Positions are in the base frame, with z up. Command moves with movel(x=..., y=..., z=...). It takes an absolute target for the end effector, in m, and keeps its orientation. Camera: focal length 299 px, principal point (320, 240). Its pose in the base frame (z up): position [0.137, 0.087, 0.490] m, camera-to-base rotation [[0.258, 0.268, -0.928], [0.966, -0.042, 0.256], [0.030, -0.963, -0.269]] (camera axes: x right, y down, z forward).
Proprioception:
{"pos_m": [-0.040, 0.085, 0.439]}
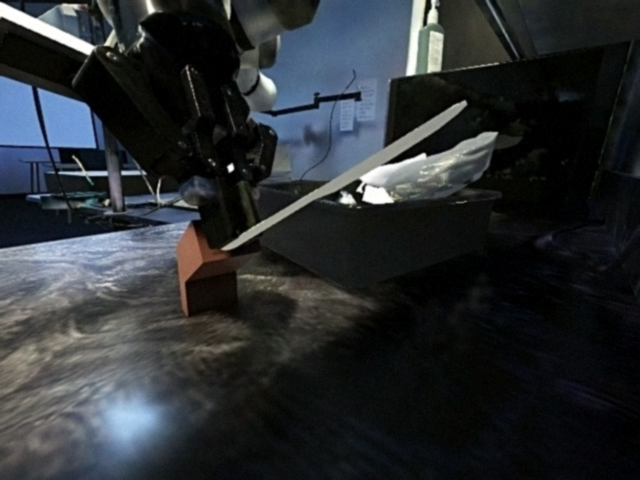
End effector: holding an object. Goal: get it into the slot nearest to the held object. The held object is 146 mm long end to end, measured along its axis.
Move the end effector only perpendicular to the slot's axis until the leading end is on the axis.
movel(x=-0.040, y=0.085, z=0.439)

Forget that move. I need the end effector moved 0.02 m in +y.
movel(x=-0.040, y=0.105, z=0.439)
